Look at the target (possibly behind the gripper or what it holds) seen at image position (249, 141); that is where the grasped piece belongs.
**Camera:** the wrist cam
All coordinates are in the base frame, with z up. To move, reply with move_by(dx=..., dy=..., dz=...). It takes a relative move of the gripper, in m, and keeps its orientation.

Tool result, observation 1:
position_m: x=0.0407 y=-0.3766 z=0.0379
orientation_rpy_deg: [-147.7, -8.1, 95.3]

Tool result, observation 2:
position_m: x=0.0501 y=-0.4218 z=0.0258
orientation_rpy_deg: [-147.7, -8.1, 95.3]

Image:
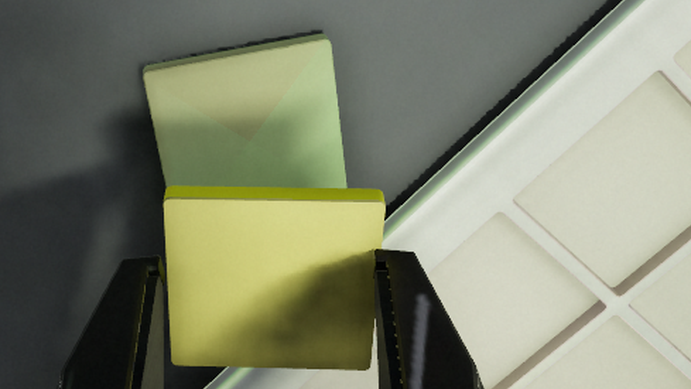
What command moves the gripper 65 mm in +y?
move_by(dx=0.0000, dy=0.0650, dz=0.0000)

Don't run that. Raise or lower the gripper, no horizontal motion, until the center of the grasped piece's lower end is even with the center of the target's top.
move_by(dx=0.0000, dy=0.0000, dz=-0.0208)

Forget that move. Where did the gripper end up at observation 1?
x=0.0407 y=-0.3766 z=0.0379

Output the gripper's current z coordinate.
0.0258 m
